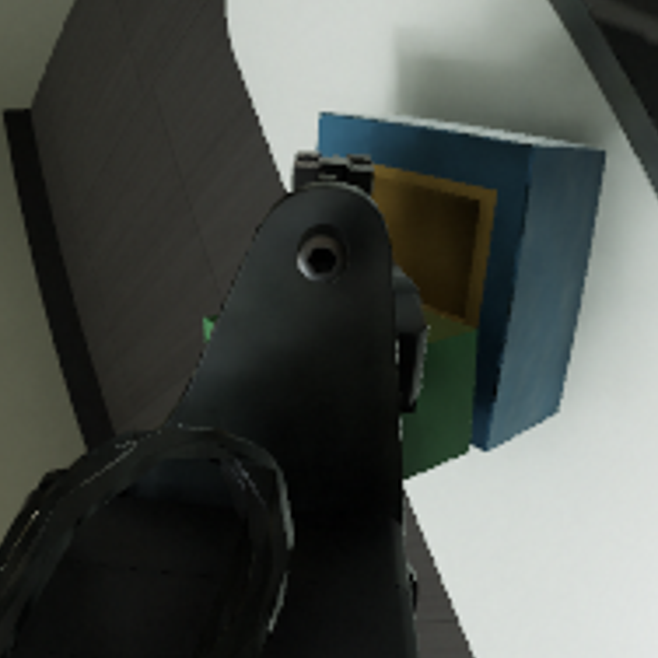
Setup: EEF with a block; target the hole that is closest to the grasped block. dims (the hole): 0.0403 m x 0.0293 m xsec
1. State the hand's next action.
Swing the block's tail end 8 degrees towards the camera, pivoting on its leading end. Turn it 4 degrees clockwise, as seen from its tail end. Shift the block 25 mm up in the image and 3 mm away from the camera. Then slide it straight in.
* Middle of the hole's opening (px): [398, 248]
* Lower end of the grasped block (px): [411, 364]
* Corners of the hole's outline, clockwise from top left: [342, 168], [480, 200], [461, 339], [332, 287]
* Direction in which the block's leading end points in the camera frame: [0.79, -0.17, 0.59]
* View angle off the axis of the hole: 43 degrees
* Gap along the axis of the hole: 7 mm
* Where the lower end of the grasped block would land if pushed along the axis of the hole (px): [432, 357]
